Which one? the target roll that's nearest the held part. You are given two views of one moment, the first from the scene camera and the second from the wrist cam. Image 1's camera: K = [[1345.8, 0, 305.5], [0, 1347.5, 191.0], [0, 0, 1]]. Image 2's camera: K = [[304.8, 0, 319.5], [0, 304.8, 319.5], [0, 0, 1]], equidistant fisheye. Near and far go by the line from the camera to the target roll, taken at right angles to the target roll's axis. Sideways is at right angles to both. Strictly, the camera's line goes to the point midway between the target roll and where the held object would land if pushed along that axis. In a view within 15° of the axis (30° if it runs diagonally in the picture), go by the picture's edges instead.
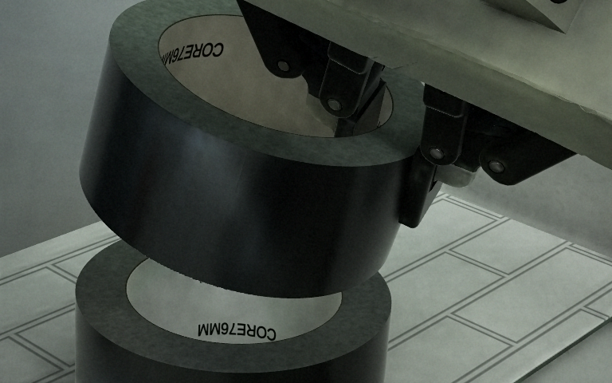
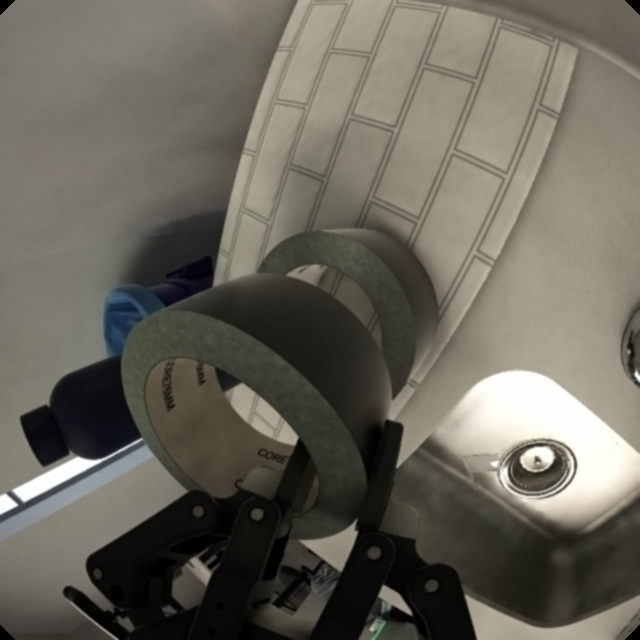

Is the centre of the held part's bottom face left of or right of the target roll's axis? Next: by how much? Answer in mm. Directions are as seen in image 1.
0.1 mm left
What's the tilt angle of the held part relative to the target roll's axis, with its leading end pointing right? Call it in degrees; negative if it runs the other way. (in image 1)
-12
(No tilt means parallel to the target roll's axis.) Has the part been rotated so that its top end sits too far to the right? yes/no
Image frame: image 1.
yes
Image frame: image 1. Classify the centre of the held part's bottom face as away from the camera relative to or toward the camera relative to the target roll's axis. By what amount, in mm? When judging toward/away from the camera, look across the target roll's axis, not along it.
14.0 mm toward
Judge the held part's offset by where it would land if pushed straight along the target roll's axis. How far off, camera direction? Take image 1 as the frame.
14.0 mm too close to the camera.
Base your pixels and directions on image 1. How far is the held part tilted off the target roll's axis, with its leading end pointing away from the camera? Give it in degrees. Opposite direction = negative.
7
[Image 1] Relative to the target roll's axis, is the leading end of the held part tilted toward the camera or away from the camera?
Away
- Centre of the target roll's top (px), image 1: (234, 288)
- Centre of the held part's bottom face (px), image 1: (238, 199)
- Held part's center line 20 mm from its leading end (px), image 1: (254, 149)
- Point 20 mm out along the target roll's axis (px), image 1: (237, 238)
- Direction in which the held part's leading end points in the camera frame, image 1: [-0.28, 0.83, 0.49]
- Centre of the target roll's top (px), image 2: (319, 331)
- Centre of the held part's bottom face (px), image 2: (279, 385)
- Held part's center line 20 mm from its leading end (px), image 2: (258, 409)
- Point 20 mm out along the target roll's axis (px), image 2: (297, 343)
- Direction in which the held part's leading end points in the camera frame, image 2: [0.34, -0.34, 0.87]
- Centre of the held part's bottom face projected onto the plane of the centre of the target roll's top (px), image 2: (325, 354)
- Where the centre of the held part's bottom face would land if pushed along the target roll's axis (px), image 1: (233, 307)
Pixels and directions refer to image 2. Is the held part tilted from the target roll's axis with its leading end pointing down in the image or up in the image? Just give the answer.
Up
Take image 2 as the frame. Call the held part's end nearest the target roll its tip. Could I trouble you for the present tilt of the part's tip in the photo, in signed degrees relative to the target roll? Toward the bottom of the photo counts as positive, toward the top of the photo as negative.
-10°
